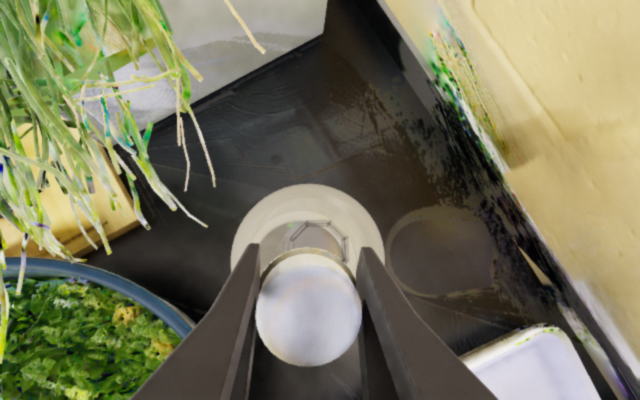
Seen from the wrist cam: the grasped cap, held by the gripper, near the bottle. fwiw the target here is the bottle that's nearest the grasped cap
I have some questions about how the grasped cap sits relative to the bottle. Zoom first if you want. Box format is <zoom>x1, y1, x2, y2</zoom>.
<zoom>220, 150, 470, 400</zoom>
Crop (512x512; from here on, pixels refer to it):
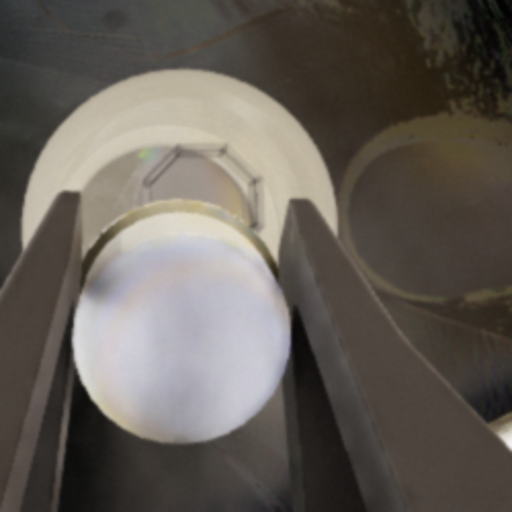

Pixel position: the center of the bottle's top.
(204, 202)

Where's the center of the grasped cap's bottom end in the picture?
(178, 304)

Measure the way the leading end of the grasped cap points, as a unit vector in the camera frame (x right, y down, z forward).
[-0.06, -0.04, 1.00]

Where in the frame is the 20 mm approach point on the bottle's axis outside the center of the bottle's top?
(212, 195)

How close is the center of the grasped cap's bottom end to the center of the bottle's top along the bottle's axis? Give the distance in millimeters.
Can't tell exactly from nearly end-on: roughly 29 to 48 mm. A look from the side would help.

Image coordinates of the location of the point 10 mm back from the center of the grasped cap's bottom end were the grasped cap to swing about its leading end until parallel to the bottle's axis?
(181, 308)

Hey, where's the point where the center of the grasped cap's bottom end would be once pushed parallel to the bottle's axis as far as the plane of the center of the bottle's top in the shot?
(170, 296)

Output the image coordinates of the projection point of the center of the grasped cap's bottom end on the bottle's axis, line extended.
(220, 188)

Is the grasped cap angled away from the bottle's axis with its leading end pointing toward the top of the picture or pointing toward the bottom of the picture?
Up

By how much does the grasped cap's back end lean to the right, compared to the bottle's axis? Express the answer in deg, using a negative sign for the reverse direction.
-1

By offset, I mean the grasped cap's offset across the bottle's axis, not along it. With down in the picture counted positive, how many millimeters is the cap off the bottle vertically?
18.1 mm

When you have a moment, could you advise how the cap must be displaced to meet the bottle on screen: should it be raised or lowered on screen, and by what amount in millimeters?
Raised, 18.1 mm

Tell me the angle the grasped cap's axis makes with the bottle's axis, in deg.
12
